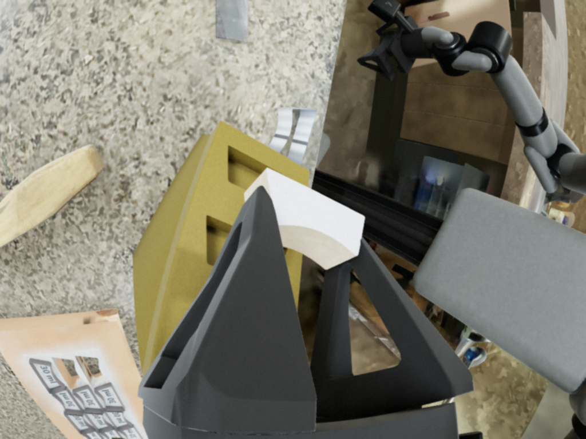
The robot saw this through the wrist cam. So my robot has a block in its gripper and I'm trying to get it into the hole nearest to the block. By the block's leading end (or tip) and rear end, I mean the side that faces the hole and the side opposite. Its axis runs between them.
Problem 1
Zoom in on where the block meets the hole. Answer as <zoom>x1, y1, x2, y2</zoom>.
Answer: <zoom>80, 110, 350, 380</zoom>
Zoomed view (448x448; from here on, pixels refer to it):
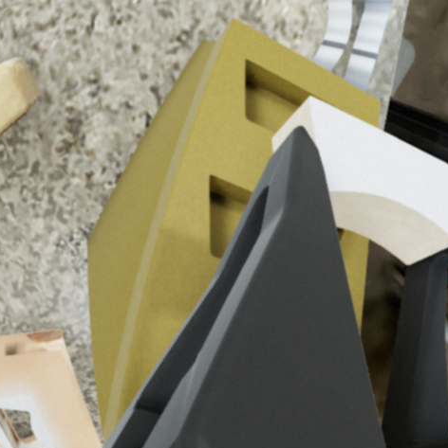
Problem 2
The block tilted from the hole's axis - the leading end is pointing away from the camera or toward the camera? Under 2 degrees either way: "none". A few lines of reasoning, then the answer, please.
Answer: If it were straight, the block would be seen about 43° from end-on
It's seen about 43° from end-on
Its rear end leans 43 - 43 = 0°
Answer: none
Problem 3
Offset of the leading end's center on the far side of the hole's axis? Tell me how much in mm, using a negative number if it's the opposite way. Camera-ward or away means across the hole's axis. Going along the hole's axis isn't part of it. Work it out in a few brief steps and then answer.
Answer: Leading end at [353, 208], hole at [274, 238]
Gap along the axis ≈ 43.0 mm
Pushed straight in, it lands at [270, 248]
Its miss has a component of 8.8 px toward the camera
Scale that way ≈ 2.64 px/mm
Offset = 8.8 / 2.64 = 3.3 mm
Answer: -3.3
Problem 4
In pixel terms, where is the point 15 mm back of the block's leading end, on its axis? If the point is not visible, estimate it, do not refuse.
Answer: [391, 182]
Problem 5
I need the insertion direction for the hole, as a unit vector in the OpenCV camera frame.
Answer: [-0.61, 0.34, 0.71]
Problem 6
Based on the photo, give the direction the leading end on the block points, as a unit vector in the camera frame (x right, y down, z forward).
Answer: [-0.56, 0.42, 0.71]
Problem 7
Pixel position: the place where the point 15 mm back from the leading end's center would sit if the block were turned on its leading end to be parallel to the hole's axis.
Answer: [394, 187]
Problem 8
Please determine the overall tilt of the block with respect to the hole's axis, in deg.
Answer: 5 degrees
